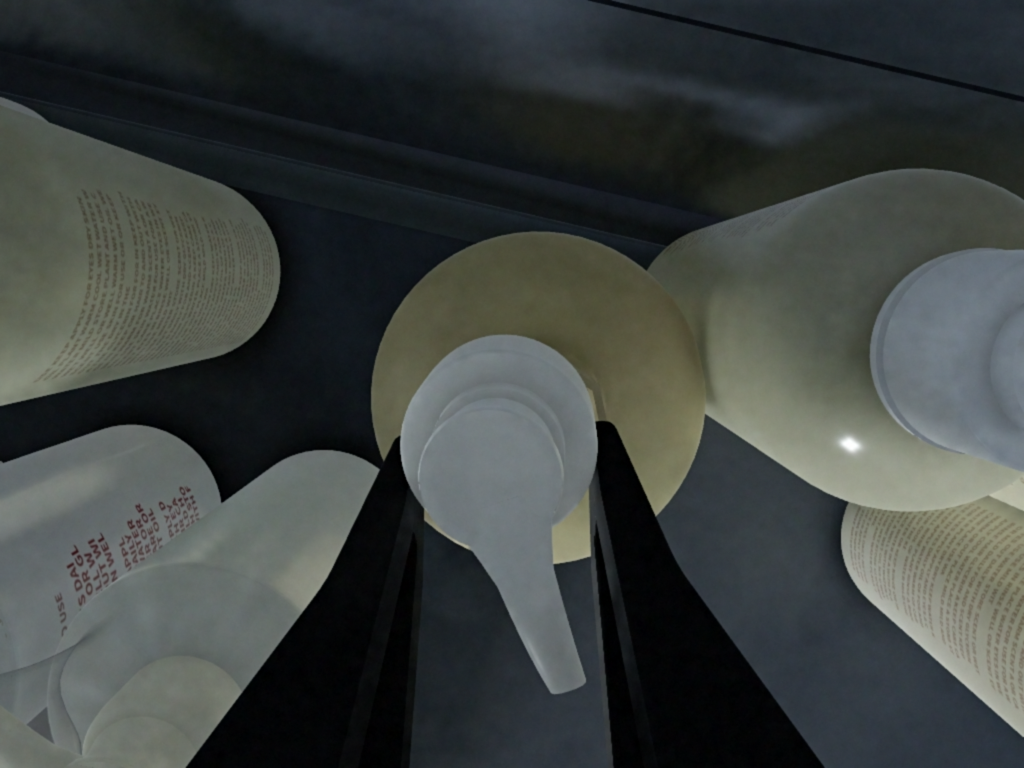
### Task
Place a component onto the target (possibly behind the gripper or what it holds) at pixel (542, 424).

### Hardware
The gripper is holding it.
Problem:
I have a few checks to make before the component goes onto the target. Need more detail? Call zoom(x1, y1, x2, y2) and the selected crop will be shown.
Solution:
zoom(330, 260, 710, 640)
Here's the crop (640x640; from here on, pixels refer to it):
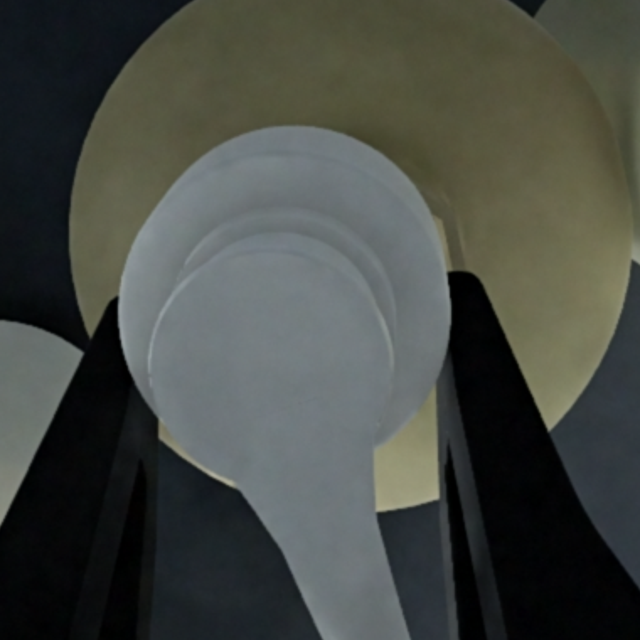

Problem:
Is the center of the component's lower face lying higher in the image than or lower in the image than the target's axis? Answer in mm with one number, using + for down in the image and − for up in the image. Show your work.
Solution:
Leading end at (294, 274), target at (357, 277)
Gap along the axis ≈ 9.8 mm
Pushed straight on, it lands at (295, 261)
Its miss has a component of 16.2 px up in the image
Scale that way ≈ 9.48 px/mm
Offset = 16.2 / 9.48 = 1.7 mm
=> -1.7

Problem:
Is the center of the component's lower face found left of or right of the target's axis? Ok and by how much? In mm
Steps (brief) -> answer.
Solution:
Leading end at (294, 274), target at (357, 277)
Gap along the axis ≈ 9.8 mm
Pushed straight on, it lands at (295, 261)
Its miss has a component of 61.8 px left
Scale that way ≈ 9.57 px/mm
Offset = 61.8 / 9.57 = 6.5 mm
=> left, 6.5 mm

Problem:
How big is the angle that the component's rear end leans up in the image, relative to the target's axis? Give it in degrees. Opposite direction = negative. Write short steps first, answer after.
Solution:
Leading end at (294, 274)
30 mm back along its center line: (277, 342)
If it were straight, that would be at (287, 329)
The difference has a component of 13.1 px down in the image
At about 12.45 px/mm, that's 13.1 / 12.45 = 1.1 mm
Its rear end leans asin(1.1 / 30) = 2° that way, so its leading end points up in the image
=> -2
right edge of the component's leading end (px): (444, 275)
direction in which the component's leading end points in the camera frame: [0.04, -0.14, 0.99]
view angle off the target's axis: 8°
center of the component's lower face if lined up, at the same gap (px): (359, 292)
